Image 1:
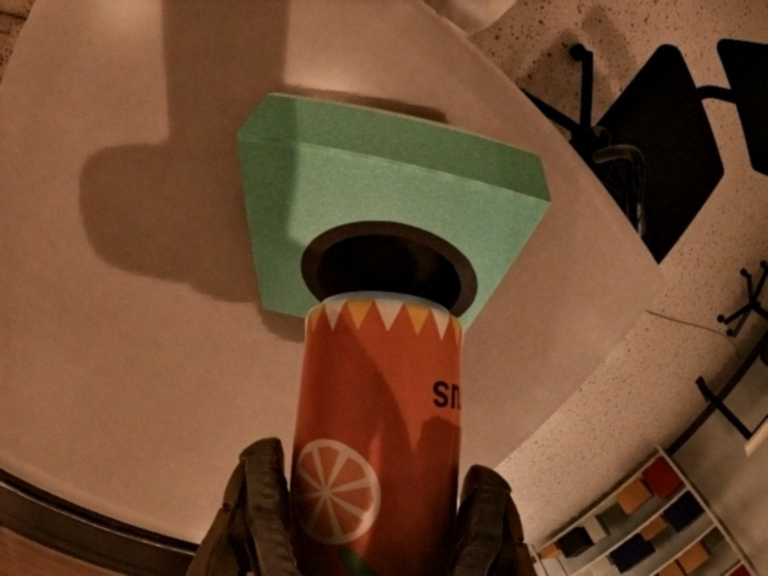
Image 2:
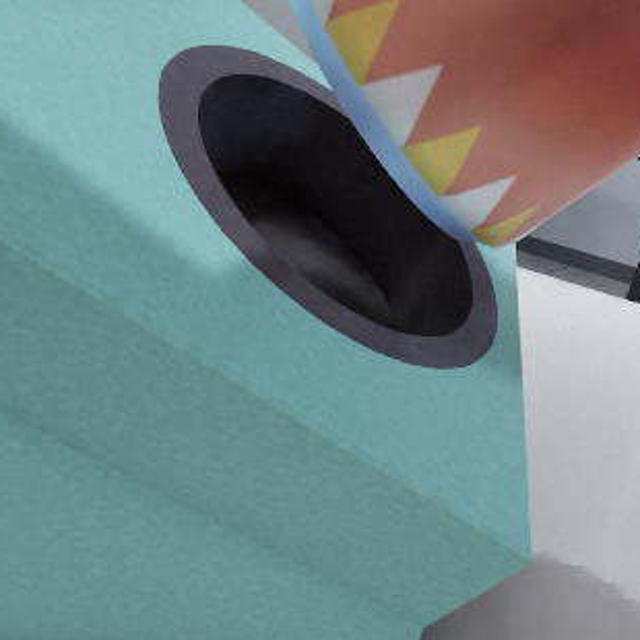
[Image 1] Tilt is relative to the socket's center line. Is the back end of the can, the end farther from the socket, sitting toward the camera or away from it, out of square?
Away from it
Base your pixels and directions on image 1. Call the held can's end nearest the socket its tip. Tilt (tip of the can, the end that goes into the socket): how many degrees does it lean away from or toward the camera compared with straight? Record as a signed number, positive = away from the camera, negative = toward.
-15°
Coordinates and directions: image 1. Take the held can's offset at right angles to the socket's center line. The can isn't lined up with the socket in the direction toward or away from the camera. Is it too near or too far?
Too near
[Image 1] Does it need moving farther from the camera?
Yes.
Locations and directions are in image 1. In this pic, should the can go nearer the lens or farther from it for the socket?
Farther
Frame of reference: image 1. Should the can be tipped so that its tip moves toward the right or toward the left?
Its tip should move toward the right.
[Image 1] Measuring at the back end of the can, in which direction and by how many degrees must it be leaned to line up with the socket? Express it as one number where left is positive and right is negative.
+6°
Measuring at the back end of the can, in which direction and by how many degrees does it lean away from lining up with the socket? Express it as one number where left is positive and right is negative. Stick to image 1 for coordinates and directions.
-6°
